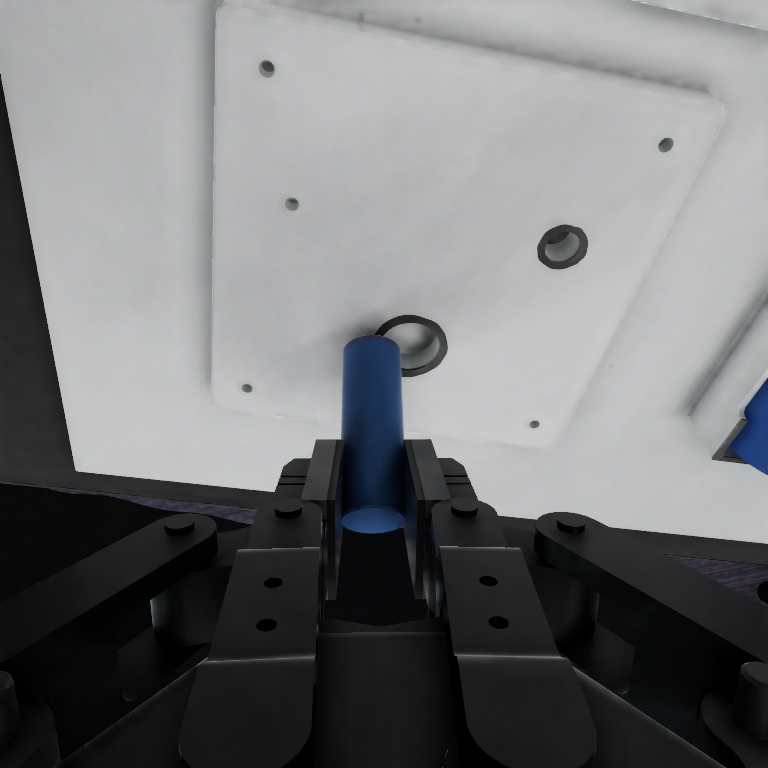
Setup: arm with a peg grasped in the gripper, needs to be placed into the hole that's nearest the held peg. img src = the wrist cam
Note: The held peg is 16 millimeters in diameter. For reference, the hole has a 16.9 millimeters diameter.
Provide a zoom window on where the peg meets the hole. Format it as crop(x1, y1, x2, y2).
crop(170, 230, 490, 550)
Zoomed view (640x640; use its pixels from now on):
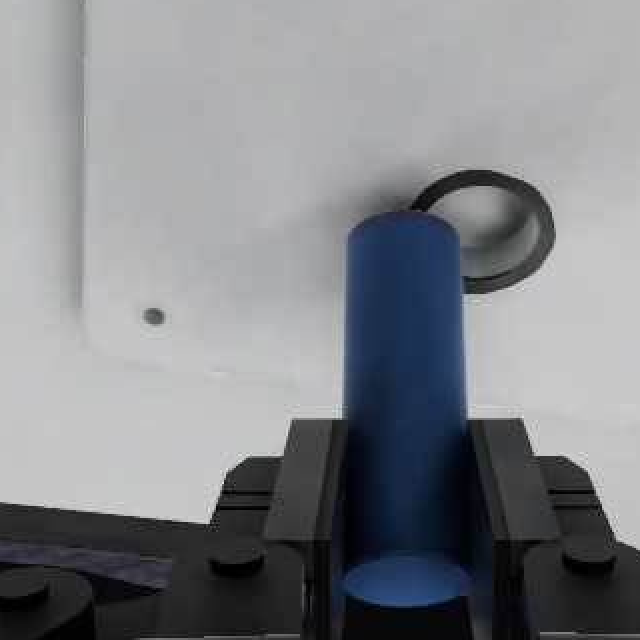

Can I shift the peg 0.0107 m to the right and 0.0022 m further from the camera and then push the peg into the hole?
Not yet. Tilt the peg's rear end 15 degrees nearer to the camera, pivoting on its leading end. Then make that move, and push it straight in.
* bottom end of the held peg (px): (403, 243)
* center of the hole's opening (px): (479, 235)
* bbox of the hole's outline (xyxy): [418, 185, 538, 280]
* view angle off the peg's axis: 53 degrees
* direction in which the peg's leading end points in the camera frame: [-0.02, -0.83, 0.56]
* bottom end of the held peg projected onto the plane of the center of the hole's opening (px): (403, 225)
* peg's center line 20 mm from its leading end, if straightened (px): (403, 339)
